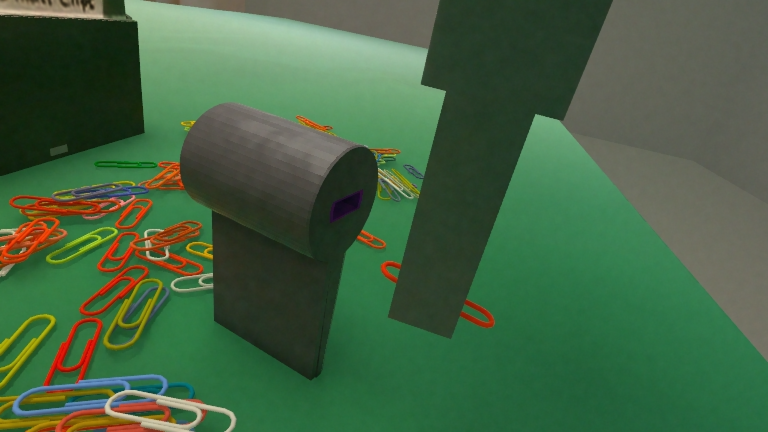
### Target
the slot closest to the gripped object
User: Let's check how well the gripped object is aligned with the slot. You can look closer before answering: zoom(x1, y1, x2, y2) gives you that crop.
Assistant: zoom(220, 90, 510, 380)
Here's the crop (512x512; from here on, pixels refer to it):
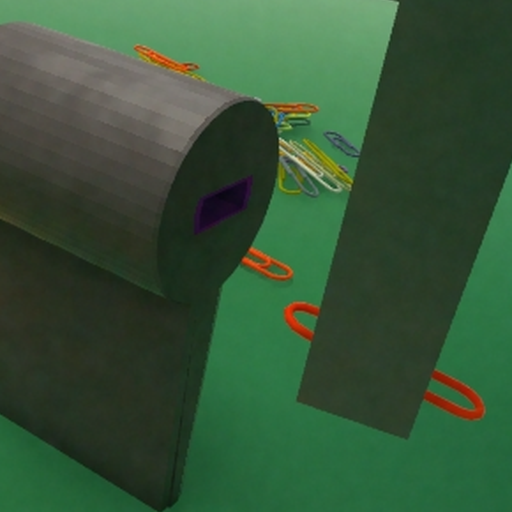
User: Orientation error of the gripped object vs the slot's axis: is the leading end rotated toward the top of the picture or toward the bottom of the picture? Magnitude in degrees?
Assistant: 3 degrees up
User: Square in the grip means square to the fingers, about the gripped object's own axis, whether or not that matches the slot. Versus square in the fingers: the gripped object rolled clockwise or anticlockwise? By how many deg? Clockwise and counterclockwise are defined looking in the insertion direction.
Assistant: 7 degrees clockwise
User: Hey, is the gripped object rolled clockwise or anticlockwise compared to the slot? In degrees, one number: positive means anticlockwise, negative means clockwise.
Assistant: -6
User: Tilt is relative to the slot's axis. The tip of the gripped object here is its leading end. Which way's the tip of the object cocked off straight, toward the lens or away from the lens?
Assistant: Toward
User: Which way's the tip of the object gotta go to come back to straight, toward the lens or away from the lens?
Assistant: Away
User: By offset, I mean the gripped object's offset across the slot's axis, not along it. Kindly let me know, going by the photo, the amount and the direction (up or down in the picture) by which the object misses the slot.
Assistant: Down, 9 mm
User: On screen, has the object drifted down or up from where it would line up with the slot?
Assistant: Down
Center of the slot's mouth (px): [224, 204]
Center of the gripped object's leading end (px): [284, 308]
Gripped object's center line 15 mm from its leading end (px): [392, 363]
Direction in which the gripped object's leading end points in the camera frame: [-0.89, -0.44, 0.06]
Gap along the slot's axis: 14 mm
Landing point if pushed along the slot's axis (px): [195, 268]
